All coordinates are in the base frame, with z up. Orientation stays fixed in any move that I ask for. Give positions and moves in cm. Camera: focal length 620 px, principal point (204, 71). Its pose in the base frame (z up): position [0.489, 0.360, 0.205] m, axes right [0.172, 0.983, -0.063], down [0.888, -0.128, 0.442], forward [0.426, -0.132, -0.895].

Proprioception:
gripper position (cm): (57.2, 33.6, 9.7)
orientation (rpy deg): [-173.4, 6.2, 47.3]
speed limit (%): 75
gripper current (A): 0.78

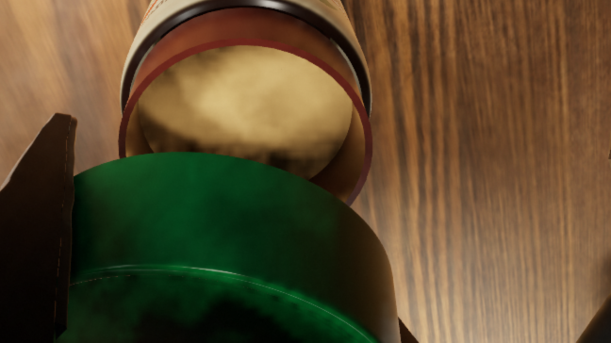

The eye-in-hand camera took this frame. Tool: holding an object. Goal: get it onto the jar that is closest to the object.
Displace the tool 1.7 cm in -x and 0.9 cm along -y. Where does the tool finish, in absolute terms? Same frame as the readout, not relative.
(55.5, 32.7, 9.7)

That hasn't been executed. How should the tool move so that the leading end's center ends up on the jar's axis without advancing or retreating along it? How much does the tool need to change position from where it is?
(-0.3, 0.8, 0.0)
